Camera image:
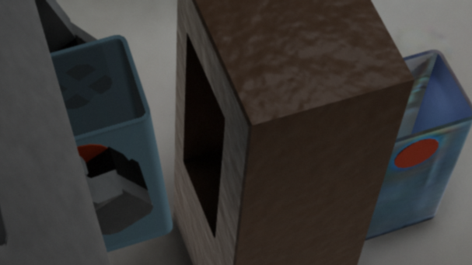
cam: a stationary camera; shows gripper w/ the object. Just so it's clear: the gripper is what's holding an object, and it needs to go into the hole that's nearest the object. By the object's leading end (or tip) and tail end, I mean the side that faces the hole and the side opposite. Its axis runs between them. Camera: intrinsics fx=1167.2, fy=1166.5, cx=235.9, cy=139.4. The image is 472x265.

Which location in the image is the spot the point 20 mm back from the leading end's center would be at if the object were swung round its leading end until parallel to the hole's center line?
[86, 157]
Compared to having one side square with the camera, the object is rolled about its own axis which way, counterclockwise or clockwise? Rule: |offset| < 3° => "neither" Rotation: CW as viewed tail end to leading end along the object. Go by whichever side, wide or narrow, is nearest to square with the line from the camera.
Counterclockwise
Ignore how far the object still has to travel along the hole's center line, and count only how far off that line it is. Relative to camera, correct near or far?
Near
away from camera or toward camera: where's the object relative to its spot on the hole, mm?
away from camera, 2.8 mm
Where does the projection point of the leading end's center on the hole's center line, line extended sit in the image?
[157, 155]
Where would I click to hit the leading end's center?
[151, 138]
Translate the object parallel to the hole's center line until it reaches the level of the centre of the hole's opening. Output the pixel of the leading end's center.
[195, 126]
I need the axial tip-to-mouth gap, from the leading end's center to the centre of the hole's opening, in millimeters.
13.9 mm
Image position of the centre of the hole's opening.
[202, 142]
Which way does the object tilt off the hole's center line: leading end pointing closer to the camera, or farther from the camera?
Closer
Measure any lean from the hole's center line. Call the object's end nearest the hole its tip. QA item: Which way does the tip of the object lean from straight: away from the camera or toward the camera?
The tip leans 7° toward the camera.
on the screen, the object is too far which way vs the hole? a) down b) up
b
